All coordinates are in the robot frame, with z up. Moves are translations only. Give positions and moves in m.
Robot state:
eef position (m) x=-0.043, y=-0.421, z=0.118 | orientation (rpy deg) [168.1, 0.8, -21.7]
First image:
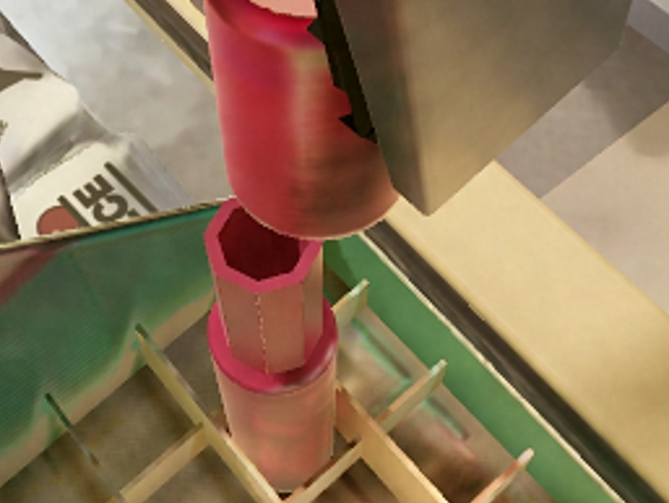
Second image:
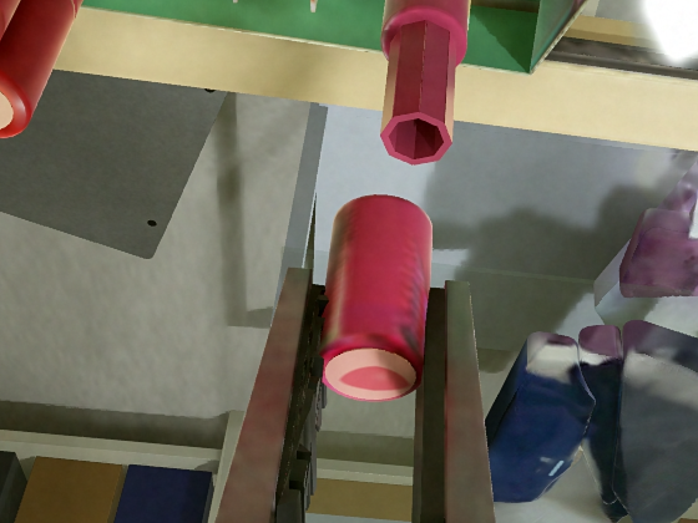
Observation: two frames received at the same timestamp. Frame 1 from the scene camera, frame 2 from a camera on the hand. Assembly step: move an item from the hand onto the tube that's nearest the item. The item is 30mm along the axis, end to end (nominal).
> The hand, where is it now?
x=-0.043, y=-0.421, z=0.118

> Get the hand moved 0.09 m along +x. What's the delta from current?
x=0.090, y=0.000, z=0.000

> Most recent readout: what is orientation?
[168.1, 0.8, -21.7]
